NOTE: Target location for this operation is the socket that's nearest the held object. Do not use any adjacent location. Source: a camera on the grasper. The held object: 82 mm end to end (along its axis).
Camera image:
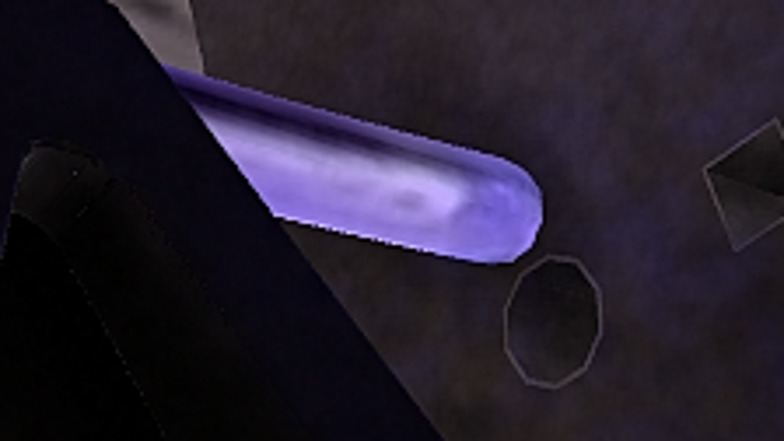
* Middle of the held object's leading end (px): [517, 218]
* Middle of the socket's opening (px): [551, 321]
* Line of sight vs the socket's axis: 42.8 degrees
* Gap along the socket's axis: 0.006 m
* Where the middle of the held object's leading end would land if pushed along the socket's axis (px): [580, 238]
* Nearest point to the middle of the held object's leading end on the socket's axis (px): [487, 303]
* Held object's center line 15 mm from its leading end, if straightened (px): [347, 166]
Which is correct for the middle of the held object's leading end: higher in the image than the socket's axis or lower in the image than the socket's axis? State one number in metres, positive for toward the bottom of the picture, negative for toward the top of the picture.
-0.006
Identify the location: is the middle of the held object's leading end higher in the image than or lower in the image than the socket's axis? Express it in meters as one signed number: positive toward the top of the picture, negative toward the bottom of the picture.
+0.006
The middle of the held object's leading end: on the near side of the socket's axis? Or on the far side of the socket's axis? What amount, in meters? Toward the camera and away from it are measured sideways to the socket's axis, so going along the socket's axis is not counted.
0.001 m to the near side
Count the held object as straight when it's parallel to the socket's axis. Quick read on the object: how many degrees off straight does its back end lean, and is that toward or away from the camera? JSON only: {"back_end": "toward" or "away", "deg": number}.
{"back_end": "away", "deg": 3.7}
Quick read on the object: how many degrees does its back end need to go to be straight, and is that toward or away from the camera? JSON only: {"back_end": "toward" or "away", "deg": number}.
{"back_end": "toward", "deg": 3.7}
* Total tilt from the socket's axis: 3.7 degrees
